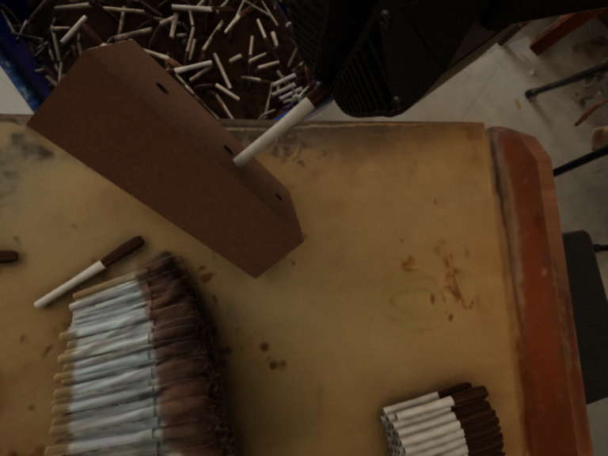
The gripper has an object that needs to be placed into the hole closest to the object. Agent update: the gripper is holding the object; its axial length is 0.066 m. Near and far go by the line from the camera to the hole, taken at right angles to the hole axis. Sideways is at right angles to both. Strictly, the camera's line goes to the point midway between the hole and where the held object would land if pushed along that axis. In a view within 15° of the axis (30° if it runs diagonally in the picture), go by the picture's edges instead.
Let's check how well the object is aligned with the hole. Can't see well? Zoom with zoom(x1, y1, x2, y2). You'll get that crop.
zoom(200, 110, 310, 220)
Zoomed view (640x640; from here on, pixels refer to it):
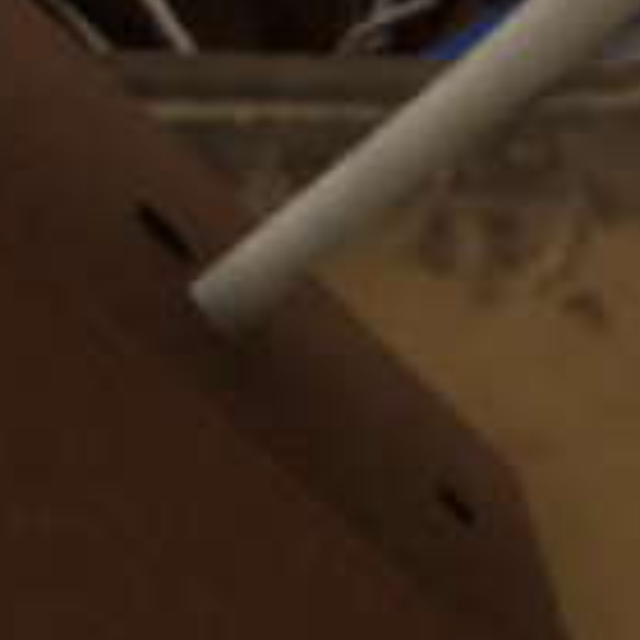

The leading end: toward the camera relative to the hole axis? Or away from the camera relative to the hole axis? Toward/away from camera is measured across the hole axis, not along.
toward

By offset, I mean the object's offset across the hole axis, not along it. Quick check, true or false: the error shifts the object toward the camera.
True

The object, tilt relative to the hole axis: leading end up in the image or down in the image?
up

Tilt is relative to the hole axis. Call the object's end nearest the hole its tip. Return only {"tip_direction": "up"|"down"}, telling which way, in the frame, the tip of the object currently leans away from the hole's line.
{"tip_direction": "up"}

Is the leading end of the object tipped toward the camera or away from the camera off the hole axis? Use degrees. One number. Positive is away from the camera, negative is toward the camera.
-7

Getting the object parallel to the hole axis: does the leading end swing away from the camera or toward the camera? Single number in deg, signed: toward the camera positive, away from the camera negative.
-7

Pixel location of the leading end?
[210, 312]

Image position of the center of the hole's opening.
[165, 234]

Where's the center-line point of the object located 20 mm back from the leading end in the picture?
[421, 137]

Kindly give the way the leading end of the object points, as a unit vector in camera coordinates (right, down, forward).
[-0.79, 0.61, 0.11]

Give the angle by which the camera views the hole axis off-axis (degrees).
75

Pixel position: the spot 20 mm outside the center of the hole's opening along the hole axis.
[353, 56]

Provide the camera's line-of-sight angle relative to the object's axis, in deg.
82

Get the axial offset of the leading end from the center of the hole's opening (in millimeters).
1

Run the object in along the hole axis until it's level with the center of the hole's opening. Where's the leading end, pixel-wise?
[200, 322]

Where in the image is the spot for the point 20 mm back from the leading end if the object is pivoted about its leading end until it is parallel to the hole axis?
[410, 127]
